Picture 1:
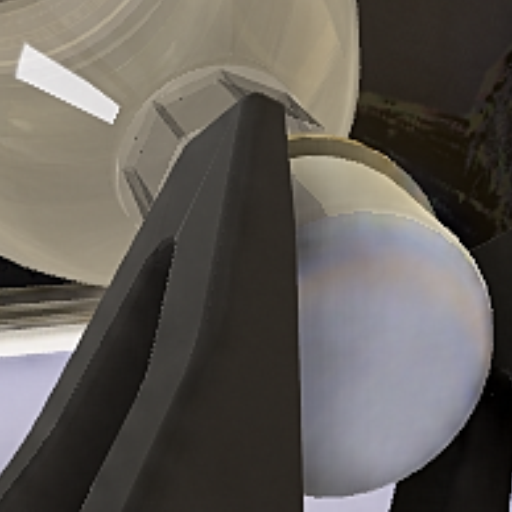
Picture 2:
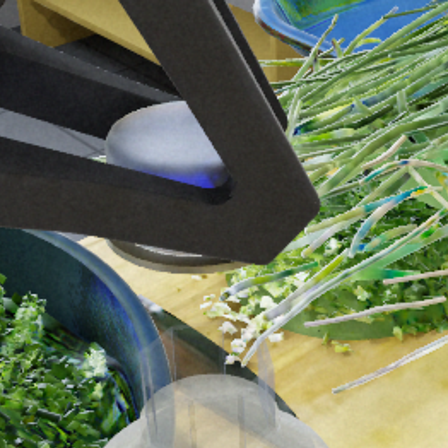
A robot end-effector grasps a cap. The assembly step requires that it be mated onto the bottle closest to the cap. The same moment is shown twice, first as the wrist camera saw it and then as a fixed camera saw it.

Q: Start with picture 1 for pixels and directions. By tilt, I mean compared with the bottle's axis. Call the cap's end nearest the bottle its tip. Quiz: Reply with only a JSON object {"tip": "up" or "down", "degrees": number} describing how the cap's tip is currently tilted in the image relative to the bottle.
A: {"tip": "down", "degrees": 3}

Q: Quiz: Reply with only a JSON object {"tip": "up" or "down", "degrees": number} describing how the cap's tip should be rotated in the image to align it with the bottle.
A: {"tip": "up", "degrees": 3}

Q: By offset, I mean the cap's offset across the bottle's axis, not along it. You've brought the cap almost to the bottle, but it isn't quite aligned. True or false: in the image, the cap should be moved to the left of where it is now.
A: False

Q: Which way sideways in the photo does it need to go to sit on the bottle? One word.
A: right

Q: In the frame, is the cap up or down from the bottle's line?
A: It's up from the line in the frame.

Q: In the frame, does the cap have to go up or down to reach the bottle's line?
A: It has to go down in the frame.

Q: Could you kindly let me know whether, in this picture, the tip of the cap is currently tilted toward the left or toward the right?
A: The tip is tilted toward the right.

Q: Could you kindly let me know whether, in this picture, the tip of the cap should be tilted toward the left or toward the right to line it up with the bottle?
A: The tip should be tilted toward the left.
